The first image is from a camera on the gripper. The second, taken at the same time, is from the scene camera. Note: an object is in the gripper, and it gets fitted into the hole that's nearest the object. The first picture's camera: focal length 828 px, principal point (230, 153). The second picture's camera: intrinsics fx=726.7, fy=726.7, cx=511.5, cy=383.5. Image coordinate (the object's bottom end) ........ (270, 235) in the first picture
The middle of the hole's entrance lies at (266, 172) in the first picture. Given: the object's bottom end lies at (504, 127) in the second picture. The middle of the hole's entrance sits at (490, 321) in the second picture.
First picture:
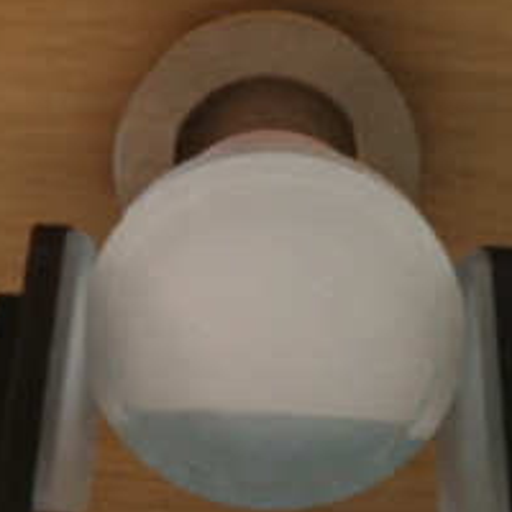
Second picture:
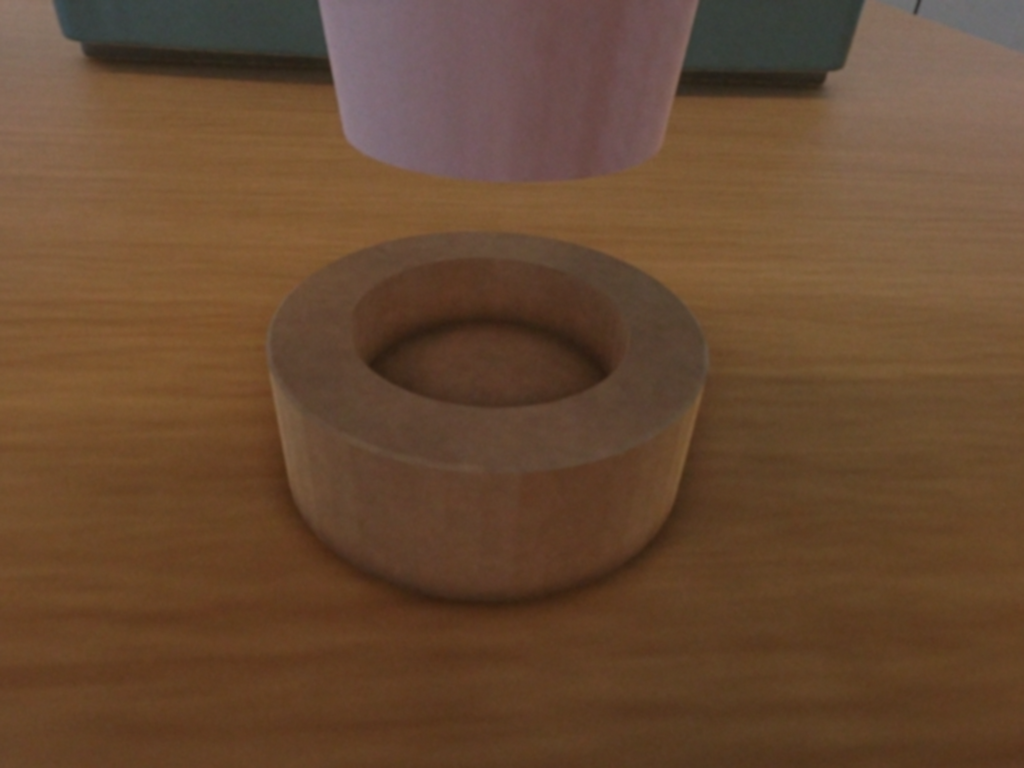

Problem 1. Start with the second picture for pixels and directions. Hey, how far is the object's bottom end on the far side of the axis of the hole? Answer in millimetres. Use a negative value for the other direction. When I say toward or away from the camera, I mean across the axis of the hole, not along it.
-4.3
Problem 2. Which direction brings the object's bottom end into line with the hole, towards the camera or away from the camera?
away
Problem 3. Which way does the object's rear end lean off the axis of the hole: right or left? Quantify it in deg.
left, 1°
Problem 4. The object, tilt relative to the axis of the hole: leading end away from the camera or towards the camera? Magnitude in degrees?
towards, 1°
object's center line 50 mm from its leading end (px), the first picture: (271, 340)
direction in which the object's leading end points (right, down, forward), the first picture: [0.04, -0.21, 0.98]
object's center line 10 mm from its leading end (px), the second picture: (506, 50)
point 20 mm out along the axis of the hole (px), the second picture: (495, 212)
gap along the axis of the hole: 34.5 mm
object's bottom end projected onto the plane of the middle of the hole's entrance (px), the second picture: (494, 334)
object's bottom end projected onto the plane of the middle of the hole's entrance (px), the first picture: (267, 189)
